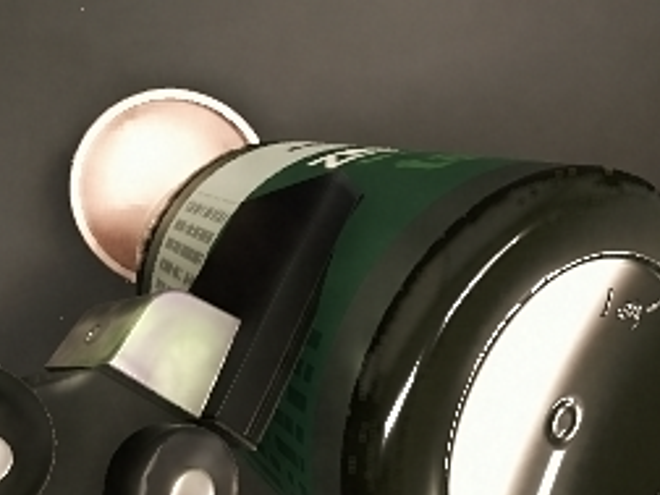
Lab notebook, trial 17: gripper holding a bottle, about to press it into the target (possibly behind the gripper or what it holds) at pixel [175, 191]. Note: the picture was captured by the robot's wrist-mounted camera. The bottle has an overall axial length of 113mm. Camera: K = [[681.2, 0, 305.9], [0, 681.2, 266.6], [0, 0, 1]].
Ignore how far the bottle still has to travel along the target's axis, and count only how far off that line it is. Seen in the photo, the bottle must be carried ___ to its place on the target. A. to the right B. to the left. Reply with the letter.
B
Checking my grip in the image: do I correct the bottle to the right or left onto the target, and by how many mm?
Left, 11.9 mm
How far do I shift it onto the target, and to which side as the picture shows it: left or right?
11.9 mm to the left
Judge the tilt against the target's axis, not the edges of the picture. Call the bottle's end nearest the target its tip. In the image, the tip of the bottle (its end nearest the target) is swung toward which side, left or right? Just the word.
left
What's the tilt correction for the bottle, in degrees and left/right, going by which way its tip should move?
15° right
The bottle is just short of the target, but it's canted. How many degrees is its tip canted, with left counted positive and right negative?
+15°
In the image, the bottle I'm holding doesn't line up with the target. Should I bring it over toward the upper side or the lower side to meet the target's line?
upper
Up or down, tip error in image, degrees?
Up 4°
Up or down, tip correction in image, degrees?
Down 4°
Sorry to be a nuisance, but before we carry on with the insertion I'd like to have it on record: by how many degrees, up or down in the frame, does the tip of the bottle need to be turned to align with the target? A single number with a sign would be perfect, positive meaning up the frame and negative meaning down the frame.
-4°
